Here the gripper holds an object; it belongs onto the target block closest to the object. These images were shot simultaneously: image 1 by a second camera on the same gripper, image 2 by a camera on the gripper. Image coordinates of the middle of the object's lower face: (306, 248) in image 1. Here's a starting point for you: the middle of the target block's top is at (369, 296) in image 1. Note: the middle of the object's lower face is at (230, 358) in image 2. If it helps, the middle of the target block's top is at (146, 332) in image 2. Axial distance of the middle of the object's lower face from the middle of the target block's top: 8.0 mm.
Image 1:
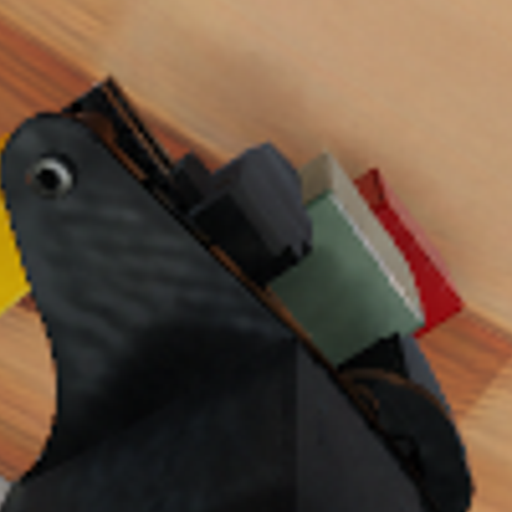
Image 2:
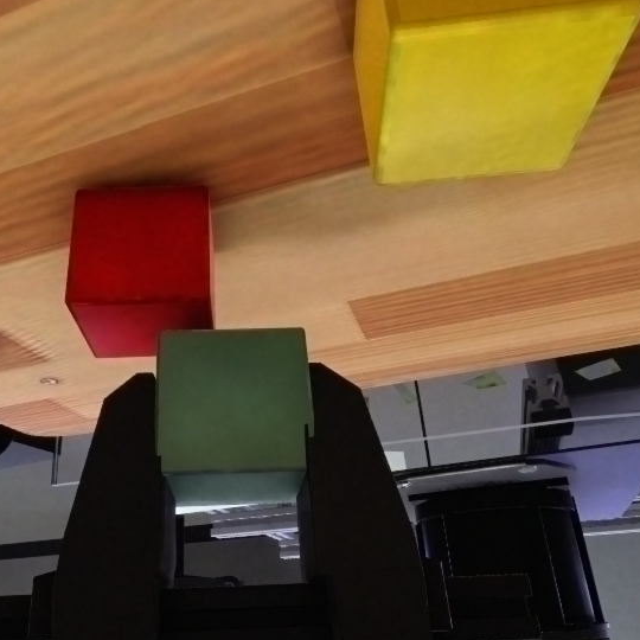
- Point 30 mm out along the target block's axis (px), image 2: (141, 465)

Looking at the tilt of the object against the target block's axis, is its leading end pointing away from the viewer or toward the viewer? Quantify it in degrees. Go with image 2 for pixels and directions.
1 degree away
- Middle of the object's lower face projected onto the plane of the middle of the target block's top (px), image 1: (306, 235)

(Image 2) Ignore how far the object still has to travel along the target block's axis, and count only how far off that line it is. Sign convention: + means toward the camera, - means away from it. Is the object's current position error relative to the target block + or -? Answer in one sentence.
The error is +.

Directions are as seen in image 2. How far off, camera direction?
4.0 mm too close to the camera.
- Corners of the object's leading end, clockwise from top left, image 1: (202, 228), (327, 147), (410, 266), (286, 341)

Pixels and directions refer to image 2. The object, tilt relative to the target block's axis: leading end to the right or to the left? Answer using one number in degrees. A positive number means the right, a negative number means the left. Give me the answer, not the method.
0

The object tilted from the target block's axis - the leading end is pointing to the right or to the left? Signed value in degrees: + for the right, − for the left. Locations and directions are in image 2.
0
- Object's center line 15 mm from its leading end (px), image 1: (306, 276)

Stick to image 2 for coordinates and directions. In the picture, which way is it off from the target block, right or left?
right

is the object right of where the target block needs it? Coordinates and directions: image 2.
yes

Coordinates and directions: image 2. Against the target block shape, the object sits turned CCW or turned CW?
CW

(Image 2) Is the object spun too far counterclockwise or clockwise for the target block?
Clockwise
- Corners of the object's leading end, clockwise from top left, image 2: (156, 329), (305, 325), (291, 381), (168, 385)

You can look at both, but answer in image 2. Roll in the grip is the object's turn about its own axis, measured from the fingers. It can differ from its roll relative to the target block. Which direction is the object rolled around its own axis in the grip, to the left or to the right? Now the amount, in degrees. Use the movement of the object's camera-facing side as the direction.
1 degree right
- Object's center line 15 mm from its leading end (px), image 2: (233, 425)
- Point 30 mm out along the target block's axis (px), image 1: (381, 360)
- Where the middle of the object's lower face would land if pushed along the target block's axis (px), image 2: (229, 324)

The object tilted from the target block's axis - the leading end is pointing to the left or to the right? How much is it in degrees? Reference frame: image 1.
1 degree right
